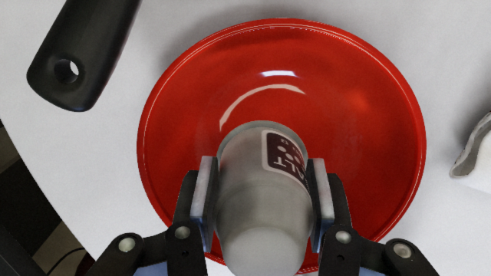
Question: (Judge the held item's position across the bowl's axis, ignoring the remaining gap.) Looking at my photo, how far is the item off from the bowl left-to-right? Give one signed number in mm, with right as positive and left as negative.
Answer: -9 mm
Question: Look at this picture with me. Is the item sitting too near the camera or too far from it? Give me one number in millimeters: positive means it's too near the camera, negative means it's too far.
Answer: +13 mm
